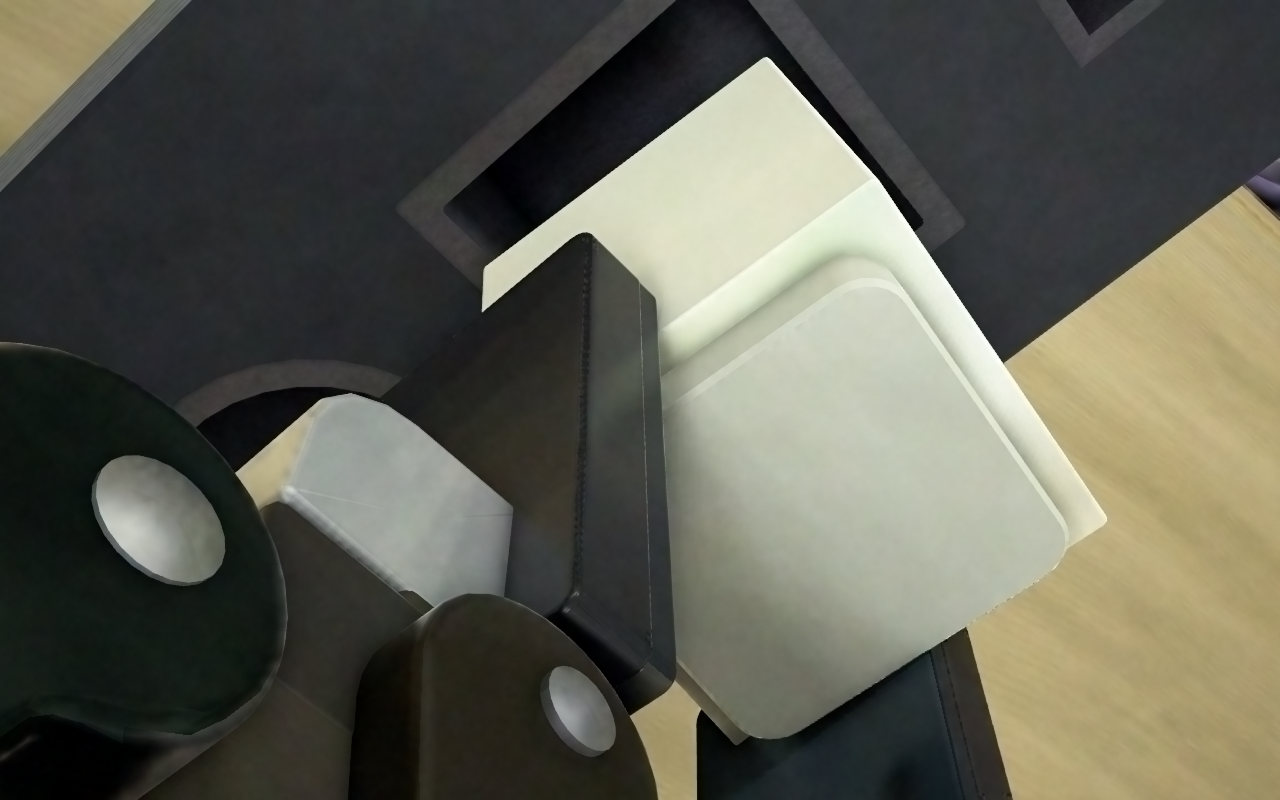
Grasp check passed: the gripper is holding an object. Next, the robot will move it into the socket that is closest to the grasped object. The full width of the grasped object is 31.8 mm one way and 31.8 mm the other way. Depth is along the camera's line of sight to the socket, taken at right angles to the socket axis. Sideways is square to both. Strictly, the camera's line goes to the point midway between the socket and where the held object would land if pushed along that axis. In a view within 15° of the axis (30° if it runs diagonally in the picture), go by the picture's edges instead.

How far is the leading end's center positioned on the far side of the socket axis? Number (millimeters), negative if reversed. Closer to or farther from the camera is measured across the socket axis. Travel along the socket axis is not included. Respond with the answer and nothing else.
0
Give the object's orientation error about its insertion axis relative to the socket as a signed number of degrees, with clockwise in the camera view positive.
4°
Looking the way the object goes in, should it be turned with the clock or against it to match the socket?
Against it
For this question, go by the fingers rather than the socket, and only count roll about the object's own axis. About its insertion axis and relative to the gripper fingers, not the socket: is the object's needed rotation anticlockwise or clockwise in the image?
anticlockwise
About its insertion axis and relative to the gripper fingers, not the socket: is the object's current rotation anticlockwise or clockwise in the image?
clockwise
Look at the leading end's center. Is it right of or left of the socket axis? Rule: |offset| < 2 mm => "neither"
neither
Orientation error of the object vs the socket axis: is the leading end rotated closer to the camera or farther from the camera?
farther
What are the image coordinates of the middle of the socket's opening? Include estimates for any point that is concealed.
(690, 216)
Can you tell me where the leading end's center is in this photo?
(721, 294)
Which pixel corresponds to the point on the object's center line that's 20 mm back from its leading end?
(757, 383)
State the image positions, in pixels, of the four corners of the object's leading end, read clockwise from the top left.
(481, 268), (766, 54), (949, 319), (682, 502)
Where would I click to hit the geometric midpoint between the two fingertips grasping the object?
(685, 520)
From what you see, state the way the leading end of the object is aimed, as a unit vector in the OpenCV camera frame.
[-0.09, -0.43, 0.90]
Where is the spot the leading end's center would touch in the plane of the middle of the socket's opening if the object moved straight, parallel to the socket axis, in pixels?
(690, 220)
